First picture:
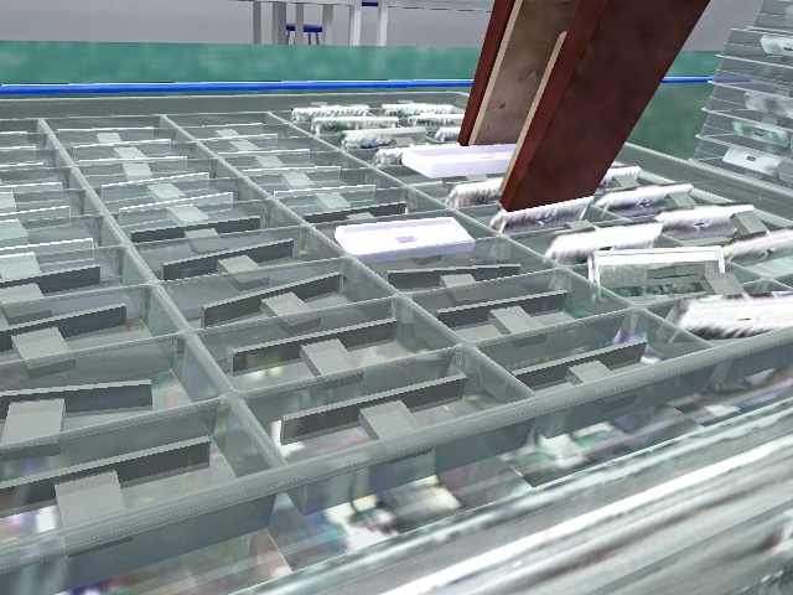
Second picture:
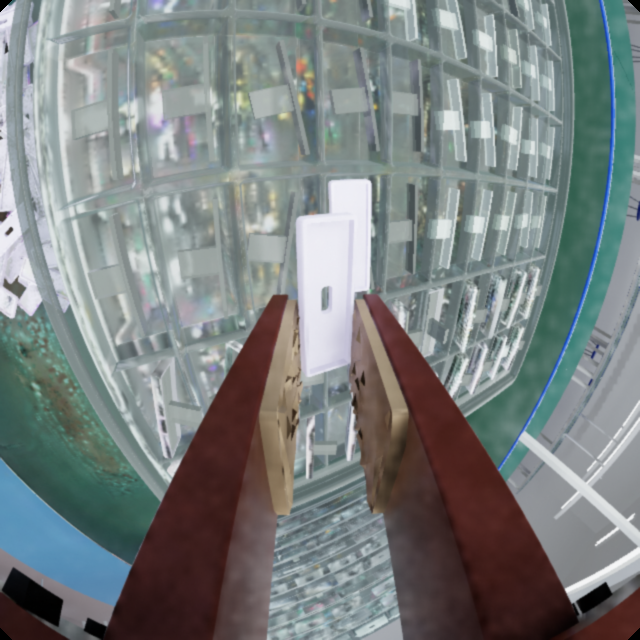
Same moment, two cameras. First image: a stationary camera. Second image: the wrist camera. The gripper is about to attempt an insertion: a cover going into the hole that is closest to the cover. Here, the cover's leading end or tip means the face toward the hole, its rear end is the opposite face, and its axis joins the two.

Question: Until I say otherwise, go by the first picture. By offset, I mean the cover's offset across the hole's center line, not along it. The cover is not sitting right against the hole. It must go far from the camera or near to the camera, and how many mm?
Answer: Near to the camera, by 2.3 mm.

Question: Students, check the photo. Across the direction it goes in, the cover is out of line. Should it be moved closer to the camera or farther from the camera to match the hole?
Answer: Closer

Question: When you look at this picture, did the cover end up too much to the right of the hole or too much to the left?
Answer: right

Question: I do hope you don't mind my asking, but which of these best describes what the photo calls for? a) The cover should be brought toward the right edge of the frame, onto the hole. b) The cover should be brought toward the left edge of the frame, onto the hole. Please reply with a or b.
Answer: b

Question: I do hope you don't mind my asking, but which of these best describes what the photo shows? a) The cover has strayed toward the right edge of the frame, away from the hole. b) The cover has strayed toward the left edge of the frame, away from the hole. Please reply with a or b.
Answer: a
